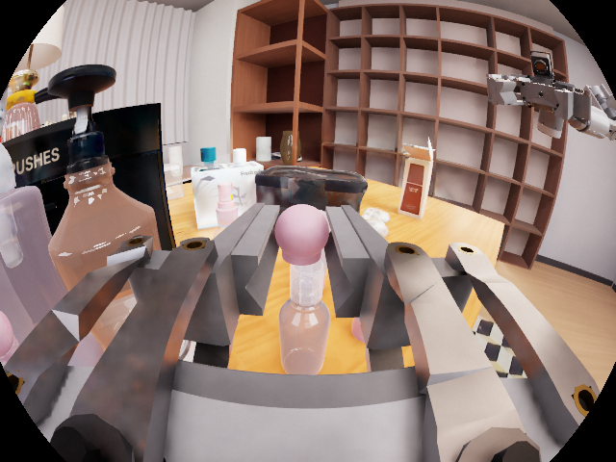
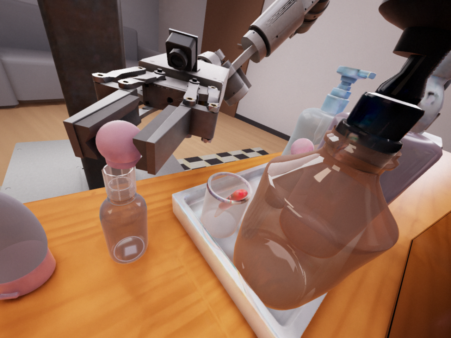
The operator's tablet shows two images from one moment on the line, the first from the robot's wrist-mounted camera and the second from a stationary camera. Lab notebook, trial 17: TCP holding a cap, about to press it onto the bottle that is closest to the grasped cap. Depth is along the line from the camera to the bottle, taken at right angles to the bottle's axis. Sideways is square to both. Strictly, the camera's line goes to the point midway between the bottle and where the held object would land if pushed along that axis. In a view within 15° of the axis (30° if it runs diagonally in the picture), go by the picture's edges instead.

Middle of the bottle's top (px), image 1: (307, 264)
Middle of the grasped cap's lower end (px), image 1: (301, 255)
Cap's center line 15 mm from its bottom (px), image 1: (302, 227)
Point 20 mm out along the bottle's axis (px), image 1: (309, 228)
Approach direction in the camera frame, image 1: [-0.04, 0.91, 0.42]
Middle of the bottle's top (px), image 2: (118, 168)
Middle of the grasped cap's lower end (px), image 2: (124, 160)
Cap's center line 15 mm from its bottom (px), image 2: (121, 139)
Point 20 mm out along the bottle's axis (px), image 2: (114, 140)
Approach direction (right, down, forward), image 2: [-0.22, 0.81, 0.55]
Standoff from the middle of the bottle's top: 6 mm
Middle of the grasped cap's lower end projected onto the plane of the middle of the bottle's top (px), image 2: (124, 168)
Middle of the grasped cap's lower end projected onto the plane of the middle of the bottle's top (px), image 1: (301, 266)

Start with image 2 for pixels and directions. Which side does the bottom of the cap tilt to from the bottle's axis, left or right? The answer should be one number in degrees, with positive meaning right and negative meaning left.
0

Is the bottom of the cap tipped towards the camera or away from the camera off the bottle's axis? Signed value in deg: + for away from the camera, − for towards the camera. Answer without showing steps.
1

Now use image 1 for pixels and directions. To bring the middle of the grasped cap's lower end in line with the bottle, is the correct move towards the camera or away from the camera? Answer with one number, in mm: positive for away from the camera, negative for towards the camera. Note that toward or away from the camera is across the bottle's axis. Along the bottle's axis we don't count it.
2

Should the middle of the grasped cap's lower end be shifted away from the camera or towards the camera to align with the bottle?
Away
